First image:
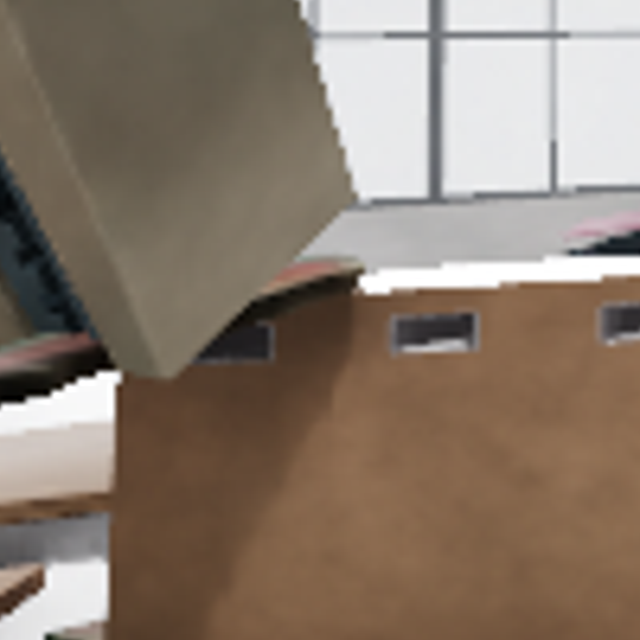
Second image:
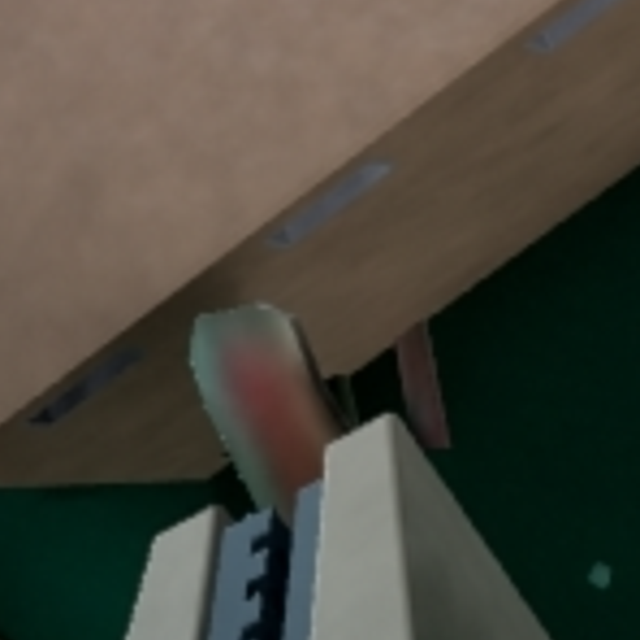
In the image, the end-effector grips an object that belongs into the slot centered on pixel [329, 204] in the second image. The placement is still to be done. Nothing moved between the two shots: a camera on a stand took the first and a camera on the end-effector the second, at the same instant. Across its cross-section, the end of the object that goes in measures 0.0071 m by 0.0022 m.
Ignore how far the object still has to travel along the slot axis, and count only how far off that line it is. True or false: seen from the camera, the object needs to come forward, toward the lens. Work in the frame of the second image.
False
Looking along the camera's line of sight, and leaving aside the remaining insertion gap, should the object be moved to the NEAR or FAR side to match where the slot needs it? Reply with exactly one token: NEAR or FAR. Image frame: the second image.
FAR
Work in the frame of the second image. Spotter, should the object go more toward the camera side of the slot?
No
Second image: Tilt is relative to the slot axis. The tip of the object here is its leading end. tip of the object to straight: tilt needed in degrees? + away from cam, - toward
+8°
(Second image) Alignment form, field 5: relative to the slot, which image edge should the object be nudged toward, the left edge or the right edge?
Right edge
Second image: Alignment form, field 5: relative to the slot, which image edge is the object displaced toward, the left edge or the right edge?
Left edge
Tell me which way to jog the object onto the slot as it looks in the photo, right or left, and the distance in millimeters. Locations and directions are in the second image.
Right, 8 millimeters
